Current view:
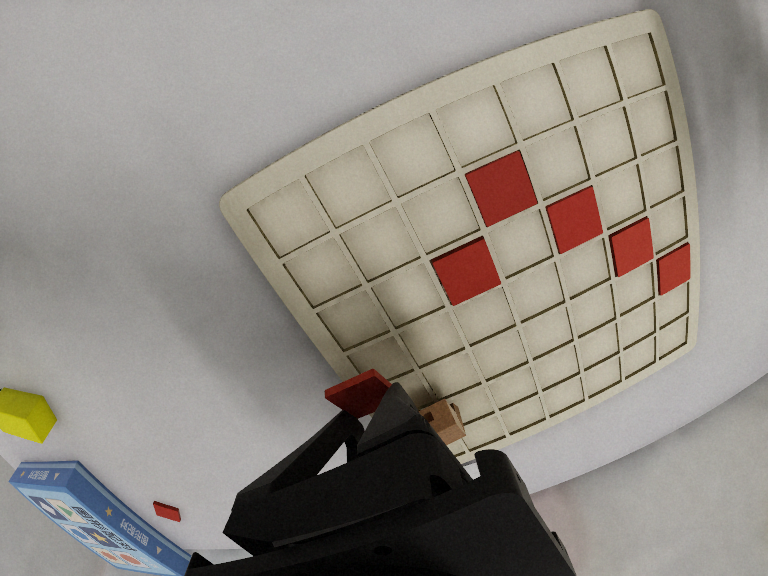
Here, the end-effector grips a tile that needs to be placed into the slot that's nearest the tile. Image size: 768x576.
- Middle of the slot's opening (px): [409, 426]
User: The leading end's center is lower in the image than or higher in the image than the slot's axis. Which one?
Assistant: Higher
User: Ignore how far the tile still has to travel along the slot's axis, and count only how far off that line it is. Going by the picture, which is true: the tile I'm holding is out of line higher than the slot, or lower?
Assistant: higher
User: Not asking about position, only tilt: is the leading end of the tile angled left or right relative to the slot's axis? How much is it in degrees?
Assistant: 7 deg right
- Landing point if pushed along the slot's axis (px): [400, 423]
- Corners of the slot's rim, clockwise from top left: [385, 432], [430, 411], [434, 419], [388, 441]
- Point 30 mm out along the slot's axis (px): [387, 408]
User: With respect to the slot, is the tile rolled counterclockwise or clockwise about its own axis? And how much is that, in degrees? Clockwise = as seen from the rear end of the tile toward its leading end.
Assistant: 7 deg clockwise
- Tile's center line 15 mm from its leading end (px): [361, 393]
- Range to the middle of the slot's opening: 20.8 cm
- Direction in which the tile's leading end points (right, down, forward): [0.50, 0.59, 0.63]
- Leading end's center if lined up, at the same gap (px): [389, 409]
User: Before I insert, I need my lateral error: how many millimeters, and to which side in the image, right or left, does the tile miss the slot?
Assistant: 5 mm, left
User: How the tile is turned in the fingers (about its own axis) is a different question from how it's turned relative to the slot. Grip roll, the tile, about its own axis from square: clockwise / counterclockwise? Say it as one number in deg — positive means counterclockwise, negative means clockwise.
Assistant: -6
